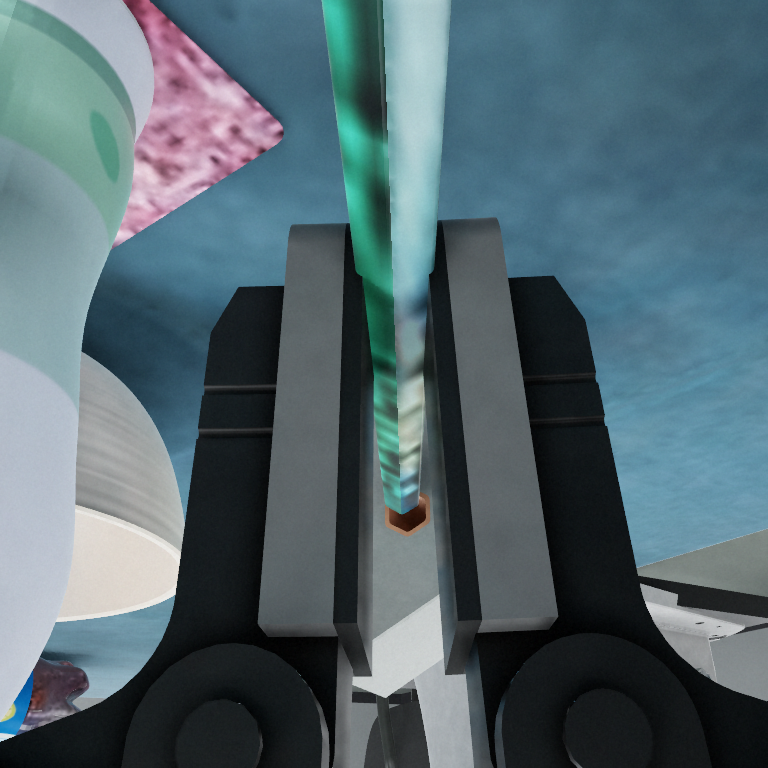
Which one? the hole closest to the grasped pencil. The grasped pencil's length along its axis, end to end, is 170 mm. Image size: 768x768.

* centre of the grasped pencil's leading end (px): (401, 496)
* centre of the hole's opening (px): (407, 511)
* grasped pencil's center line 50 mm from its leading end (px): (399, 413)
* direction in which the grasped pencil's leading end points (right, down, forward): [0.03, 0.37, 0.93]
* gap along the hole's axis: 3.4 mm
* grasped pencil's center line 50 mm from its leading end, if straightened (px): (310, 379)
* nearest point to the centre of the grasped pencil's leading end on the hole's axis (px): (402, 505)
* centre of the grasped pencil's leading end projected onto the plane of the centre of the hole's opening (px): (406, 501)
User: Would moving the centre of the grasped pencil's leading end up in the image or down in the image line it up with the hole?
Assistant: down
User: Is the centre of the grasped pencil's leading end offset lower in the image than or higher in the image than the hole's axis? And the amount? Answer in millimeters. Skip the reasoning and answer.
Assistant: higher, 2.0 mm
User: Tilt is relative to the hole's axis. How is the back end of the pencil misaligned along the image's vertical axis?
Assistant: Tilted down
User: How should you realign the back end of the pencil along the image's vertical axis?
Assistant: Tilt it up
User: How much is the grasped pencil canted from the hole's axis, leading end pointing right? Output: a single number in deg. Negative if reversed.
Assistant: -14.6
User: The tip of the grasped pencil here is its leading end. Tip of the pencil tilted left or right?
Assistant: Left
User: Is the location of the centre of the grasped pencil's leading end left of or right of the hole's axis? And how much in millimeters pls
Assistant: left, 0.2 mm
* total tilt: 16.4 degrees
